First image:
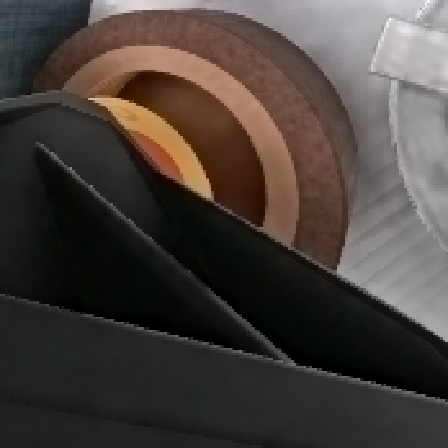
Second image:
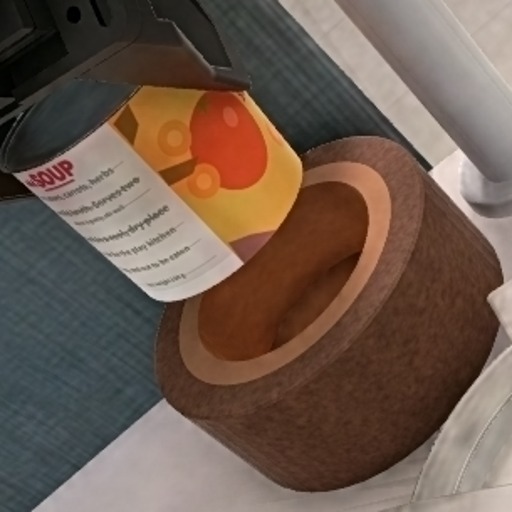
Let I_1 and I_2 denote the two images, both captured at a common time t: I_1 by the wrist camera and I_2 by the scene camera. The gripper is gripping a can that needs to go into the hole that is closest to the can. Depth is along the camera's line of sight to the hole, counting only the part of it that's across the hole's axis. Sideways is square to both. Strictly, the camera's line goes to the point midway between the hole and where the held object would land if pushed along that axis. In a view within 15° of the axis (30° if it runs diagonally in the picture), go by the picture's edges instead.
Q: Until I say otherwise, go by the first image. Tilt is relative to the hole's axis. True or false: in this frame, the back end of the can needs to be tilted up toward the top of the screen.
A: False
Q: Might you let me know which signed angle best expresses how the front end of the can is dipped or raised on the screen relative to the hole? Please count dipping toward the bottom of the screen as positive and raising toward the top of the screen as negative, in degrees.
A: +3.7°
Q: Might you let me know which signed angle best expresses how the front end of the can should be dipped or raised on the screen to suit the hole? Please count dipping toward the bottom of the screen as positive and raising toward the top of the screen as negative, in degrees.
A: -3.7°
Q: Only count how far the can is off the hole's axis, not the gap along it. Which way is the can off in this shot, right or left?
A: It's off to the left.
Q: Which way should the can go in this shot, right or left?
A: It should go right.
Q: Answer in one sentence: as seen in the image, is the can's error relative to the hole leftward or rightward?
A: Its error is leftward.
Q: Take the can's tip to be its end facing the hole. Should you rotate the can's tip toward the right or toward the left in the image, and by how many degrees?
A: Toward the left, 2.1°
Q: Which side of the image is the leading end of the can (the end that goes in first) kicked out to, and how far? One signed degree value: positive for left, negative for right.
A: -2.1°
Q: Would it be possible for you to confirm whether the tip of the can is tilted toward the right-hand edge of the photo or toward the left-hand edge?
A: It is tilted toward the right-hand edge.
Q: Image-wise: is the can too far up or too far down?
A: Too far down
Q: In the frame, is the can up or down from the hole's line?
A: It's down from the line in the frame.
